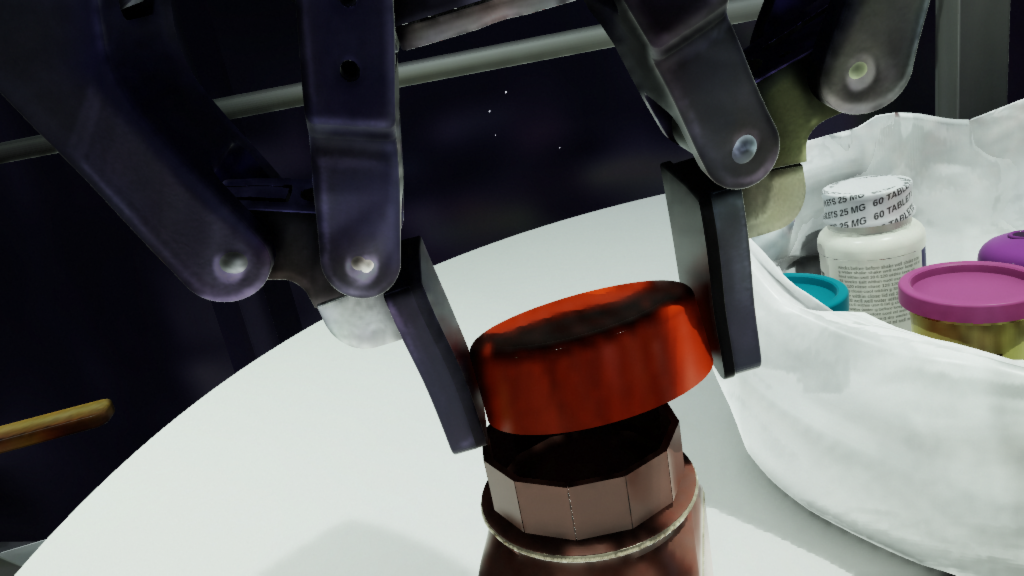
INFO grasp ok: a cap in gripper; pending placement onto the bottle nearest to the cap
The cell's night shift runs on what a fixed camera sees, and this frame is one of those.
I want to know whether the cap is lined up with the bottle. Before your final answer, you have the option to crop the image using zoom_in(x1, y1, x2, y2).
zoom_in(380, 156, 800, 576)
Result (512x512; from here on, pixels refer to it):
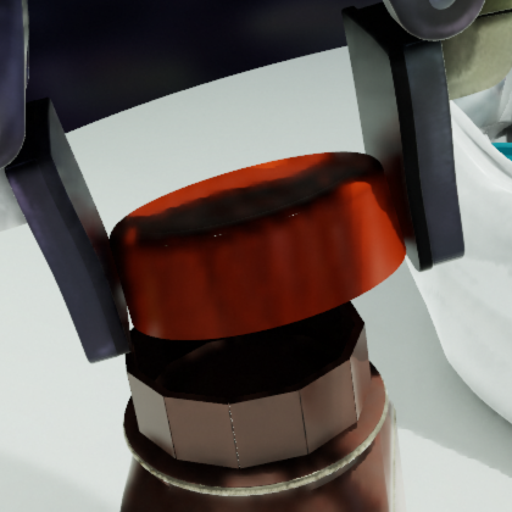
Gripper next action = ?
Tilt the cap's upper end 6° right and 9° closer to the camera, pivoting on its bottom. Move the cap 5.2 mm left and 2.8 mm closer to the camera. Then slide it straight on.
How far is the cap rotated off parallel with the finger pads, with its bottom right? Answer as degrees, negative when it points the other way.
0
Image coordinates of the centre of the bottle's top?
[240, 330]
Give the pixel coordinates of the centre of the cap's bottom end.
[265, 279]
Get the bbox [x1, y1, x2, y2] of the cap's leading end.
[131, 229, 406, 342]
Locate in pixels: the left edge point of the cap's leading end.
[131, 314]
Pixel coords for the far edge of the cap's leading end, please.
[258, 242]
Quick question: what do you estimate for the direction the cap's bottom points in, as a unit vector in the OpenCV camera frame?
[0.28, 0.95, 0.15]
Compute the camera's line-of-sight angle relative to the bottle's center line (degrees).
60°
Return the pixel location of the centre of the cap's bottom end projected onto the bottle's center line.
[233, 292]
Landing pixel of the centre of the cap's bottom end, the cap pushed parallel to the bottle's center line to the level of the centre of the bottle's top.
[271, 316]
